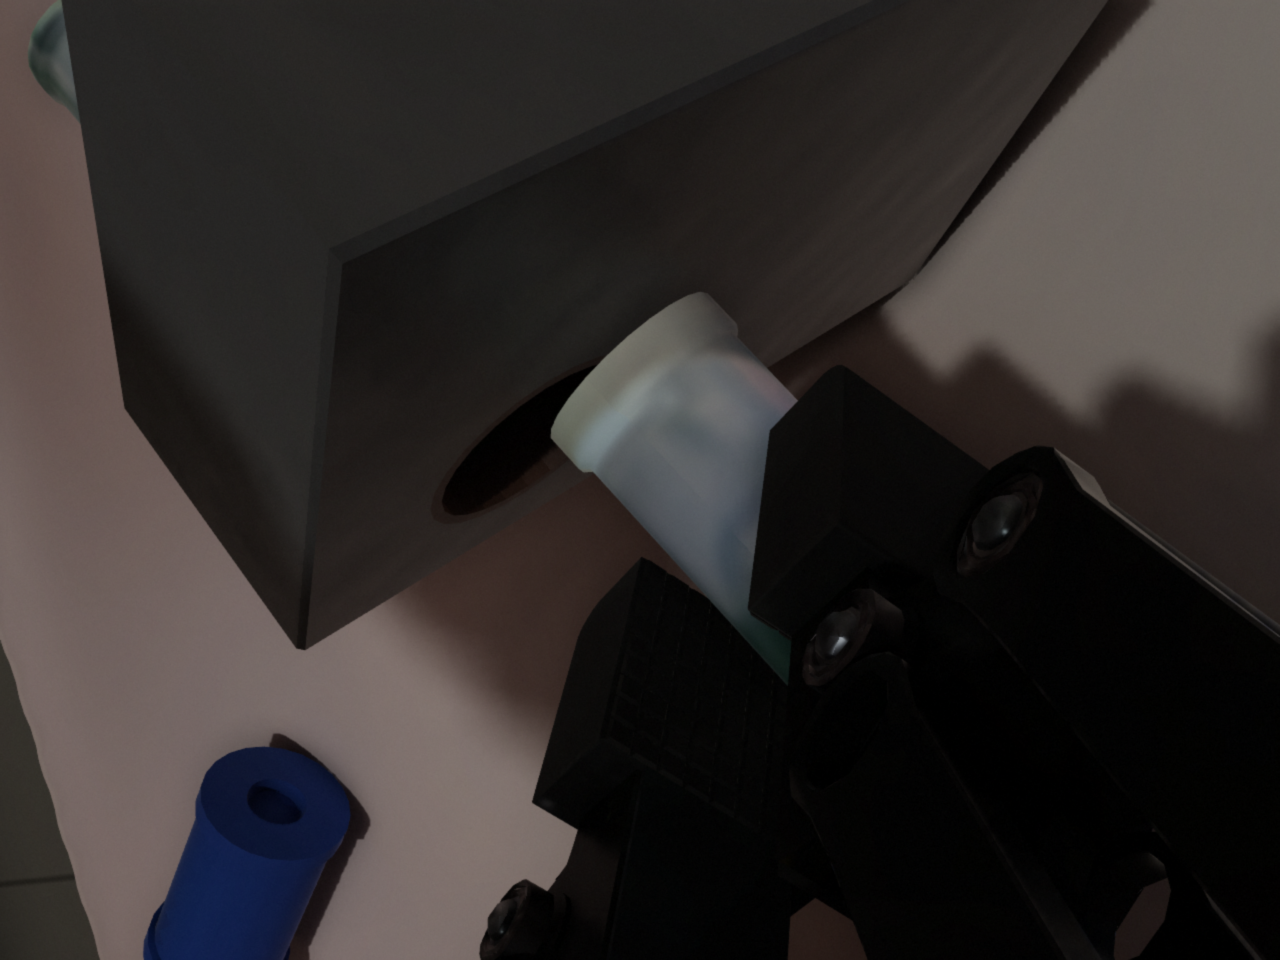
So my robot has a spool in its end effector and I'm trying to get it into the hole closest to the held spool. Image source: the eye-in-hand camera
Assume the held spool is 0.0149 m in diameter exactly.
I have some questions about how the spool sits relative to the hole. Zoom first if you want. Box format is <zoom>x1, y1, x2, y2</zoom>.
<zoom>300, 0, 900, 600</zoom>
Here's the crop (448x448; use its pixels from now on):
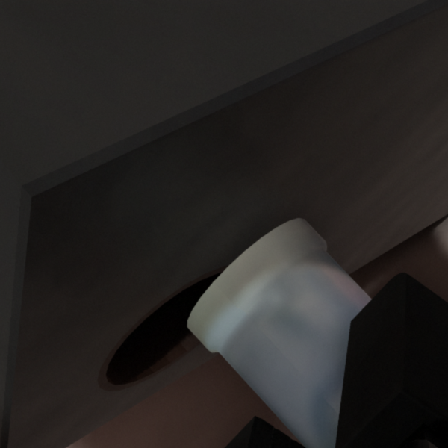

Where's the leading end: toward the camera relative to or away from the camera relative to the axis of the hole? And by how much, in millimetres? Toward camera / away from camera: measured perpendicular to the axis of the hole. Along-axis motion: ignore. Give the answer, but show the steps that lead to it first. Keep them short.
Leading end at (247, 275), hole at (176, 329)
Gap along the axis ≈ 2.8 mm
Pushed straight in, it lands at (228, 253)
Its miss has a component of 25.6 px toward the camera
Scale that way ≈ 3.15 px/mm
Offset = 25.6 / 3.15 = 8.1 mm
So: 8.1 mm toward

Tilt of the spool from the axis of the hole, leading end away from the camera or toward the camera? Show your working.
Leading end at (247, 275)
10 mm back along its center line: (318, 352)
If it were straight, that would be at (313, 354)
The difference has a component of 1.6 px away from the camera
At about 2.2 px/mm, that's 1.6 / 2.2 = 0.7 mm
Its tail end leans asin(0.7 / 10) = 4° that way, so its leading end points toward the camera
So: toward

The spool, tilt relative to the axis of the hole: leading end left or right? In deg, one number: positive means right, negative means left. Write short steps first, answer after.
Leading end at (247, 275)
10 mm back along its center line: (318, 352)
If it were straight, that would be at (313, 354)
The difference has a component of 5.8 px right
At about 10.82 px/mm, that's 5.8 / 10.82 = 0.5 mm
Its tail end leans asin(0.5 / 10) = 3° that way, so its leading end points left
So: -3
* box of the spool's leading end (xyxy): [187, 217, 305, 329]
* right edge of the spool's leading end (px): (305, 221)
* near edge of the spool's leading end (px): (237, 257)
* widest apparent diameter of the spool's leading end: 159 px
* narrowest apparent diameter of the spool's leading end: 36 px
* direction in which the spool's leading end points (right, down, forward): [-0.67, -0.73, 0.16]
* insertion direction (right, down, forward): [-0.62, -0.75, 0.23]
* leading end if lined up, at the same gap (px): (192, 349)
